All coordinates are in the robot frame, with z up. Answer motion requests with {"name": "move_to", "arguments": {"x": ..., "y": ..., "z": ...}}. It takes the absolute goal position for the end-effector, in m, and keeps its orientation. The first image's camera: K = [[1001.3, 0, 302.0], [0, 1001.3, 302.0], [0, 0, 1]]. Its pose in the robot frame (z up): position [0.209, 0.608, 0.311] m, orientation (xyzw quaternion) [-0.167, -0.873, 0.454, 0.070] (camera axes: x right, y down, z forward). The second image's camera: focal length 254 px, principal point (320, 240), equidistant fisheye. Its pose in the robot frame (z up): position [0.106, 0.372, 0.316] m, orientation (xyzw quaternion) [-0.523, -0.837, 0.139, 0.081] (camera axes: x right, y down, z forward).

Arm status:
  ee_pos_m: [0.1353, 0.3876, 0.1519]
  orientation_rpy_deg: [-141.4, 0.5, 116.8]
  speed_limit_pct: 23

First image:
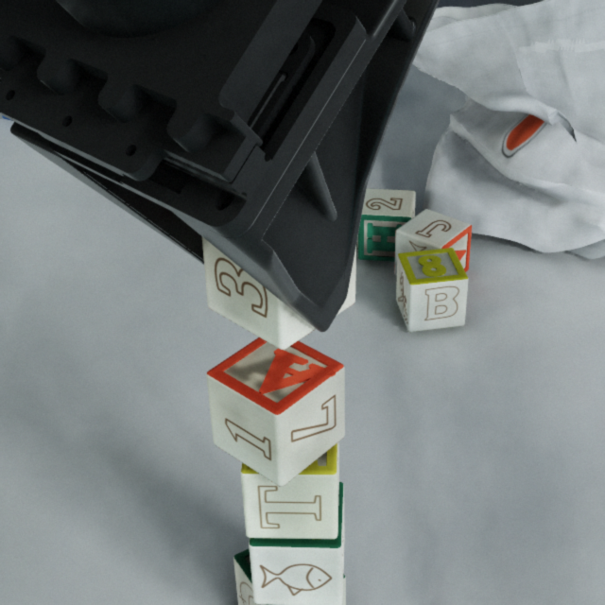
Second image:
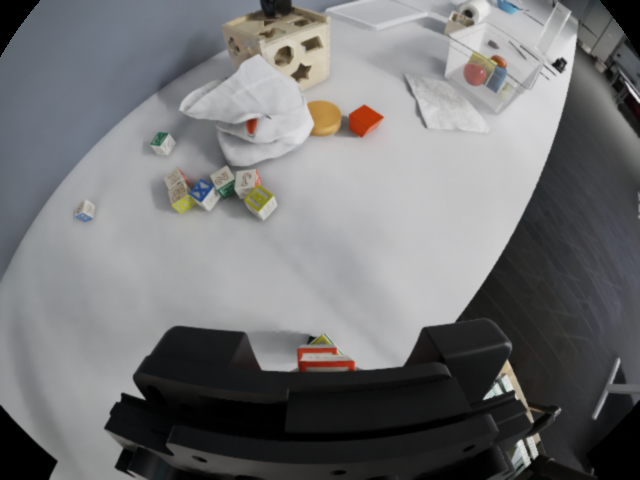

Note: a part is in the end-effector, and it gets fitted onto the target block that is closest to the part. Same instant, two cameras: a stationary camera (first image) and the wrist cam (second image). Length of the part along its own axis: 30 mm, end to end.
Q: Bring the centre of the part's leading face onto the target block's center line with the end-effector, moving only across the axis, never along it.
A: {"name": "move_to", "arguments": {"x": 0.1363, "y": 0.3817, "z": 0.1519}}

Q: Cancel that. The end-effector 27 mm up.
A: {"name": "move_to", "arguments": {"x": 0.1353, "y": 0.3876, "z": 0.1789}}
